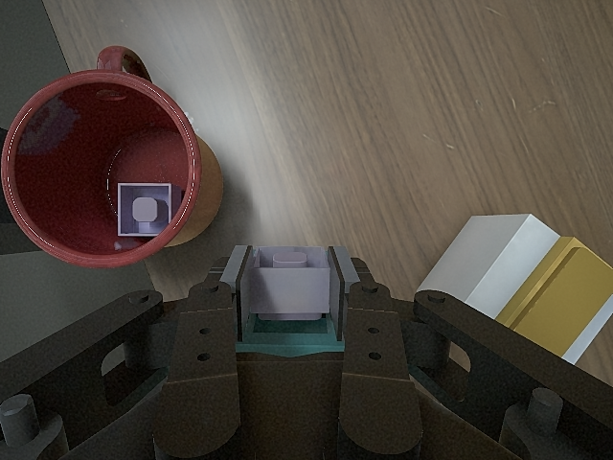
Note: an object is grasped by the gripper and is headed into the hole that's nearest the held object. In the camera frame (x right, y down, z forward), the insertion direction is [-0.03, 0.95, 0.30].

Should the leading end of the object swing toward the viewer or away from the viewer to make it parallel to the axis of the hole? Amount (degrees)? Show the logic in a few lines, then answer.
If it were straight, the object would be seen about 60° from end-on
It's seen about 65° from end-on
Its back end leans 65 - 60 = 5° away from the viewer, so its leading end points toward the viewer
Answer: 5° away
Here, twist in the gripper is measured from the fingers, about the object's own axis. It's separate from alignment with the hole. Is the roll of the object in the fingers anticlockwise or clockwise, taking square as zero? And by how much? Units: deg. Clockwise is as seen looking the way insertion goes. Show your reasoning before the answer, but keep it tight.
Across its leading end, its midline runs from (260, 307) to (319, 306)
Square in the fingers, that would run from (260, 307) to (319, 306)
So it's rolled about 0°
Answer: 0°
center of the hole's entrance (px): (290, 310)
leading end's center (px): (290, 306)
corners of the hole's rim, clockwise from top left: (255, 291), (327, 292), (332, 333), (245, 332)
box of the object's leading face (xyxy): [257, 295, 322, 321]
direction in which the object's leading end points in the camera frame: [-0.02, 0.97, 0.23]
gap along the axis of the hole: 2.0 mm
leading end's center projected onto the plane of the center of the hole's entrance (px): (290, 311)
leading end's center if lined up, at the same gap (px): (290, 306)
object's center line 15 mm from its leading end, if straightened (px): (290, 276)
